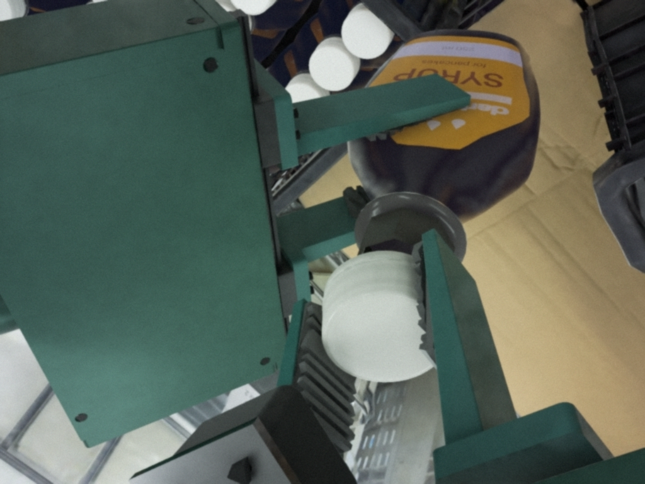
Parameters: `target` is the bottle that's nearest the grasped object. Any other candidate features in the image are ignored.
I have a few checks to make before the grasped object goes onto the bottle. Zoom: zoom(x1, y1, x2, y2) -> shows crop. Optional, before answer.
zoom(270, 150, 480, 360)
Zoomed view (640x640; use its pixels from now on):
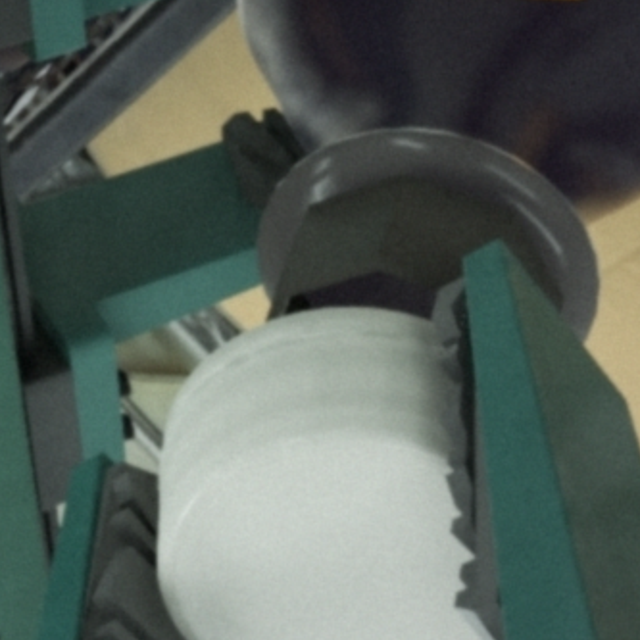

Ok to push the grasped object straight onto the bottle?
Not yet. Tilt the grasped object's rear end 14 deg left and 7 deg away from the camera, pivoting on its leading end. Shift the grasped object 0.0023 m right. Then slide it straight on.
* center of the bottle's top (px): (393, 377)
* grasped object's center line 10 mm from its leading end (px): (349, 517)
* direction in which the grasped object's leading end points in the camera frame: [0.05, -0.59, 0.80]
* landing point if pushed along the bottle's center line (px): (372, 369)
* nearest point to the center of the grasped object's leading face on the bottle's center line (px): (367, 457)
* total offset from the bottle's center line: 0.0023 m
